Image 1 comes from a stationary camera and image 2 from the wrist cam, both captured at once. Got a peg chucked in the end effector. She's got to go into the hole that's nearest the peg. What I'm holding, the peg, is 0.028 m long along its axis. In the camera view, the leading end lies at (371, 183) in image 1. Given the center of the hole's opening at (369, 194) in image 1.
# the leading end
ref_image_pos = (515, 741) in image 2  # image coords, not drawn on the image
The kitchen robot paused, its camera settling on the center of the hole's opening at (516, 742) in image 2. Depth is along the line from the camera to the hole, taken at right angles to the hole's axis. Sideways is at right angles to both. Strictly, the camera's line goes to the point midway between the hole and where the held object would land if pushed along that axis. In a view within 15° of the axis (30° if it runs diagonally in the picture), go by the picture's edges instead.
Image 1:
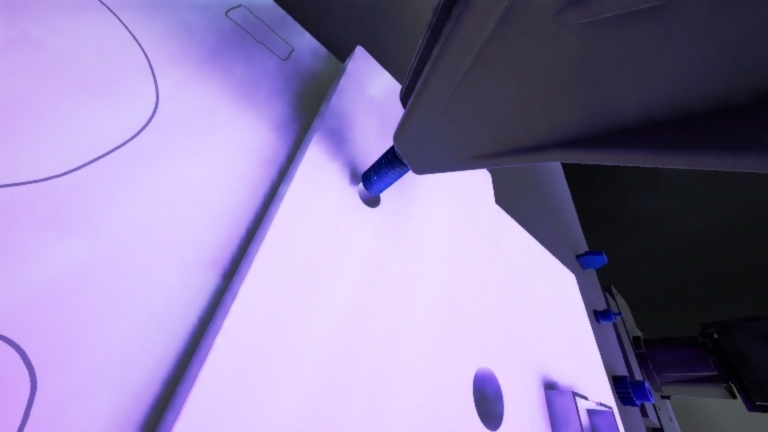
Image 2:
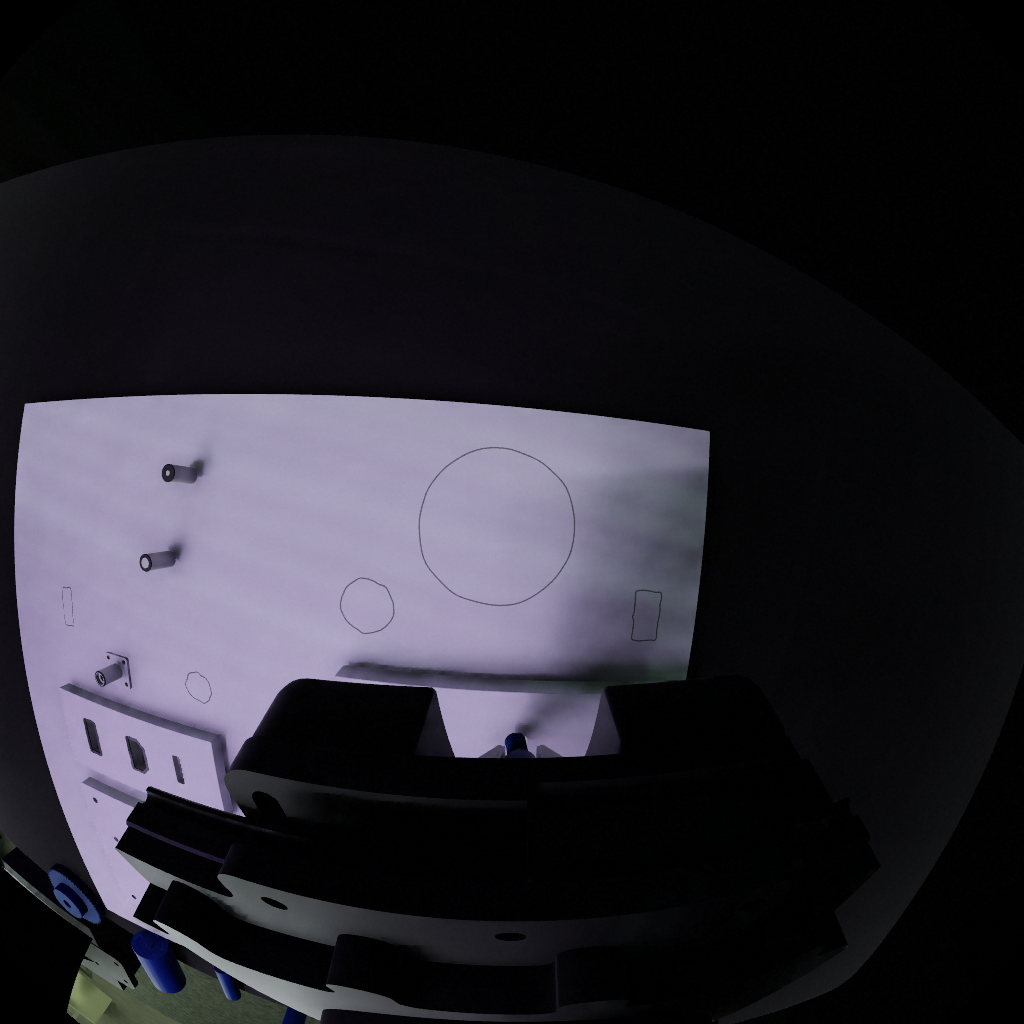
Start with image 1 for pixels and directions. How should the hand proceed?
Tilt the peg's back end 3.2 degrees toward the bottom of the picture and 2.8 degrees further from the camera, pivoting on its leading end. Move the peg 2.3 mm toward the bottom of the picture and 2.3 mm further from the camera. Then push it straight in.
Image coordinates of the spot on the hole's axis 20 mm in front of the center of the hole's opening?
(416, 161)
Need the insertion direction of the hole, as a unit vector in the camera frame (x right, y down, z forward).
[-0.65, 0.38, 0.65]
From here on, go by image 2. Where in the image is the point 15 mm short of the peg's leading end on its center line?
(518, 757)
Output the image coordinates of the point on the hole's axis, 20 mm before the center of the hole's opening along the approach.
(520, 767)
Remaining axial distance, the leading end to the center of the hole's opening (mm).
5.2 mm
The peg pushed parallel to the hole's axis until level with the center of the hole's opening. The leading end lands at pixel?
(514, 735)
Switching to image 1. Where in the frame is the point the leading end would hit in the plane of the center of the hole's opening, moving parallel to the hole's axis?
(361, 191)
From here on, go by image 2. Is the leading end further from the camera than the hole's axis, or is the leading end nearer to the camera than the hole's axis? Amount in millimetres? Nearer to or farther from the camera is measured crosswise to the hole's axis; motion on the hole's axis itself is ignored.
nearer, 3.3 mm
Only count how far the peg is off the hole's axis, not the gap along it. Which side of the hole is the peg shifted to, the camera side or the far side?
The camera side, 3.3 mm.
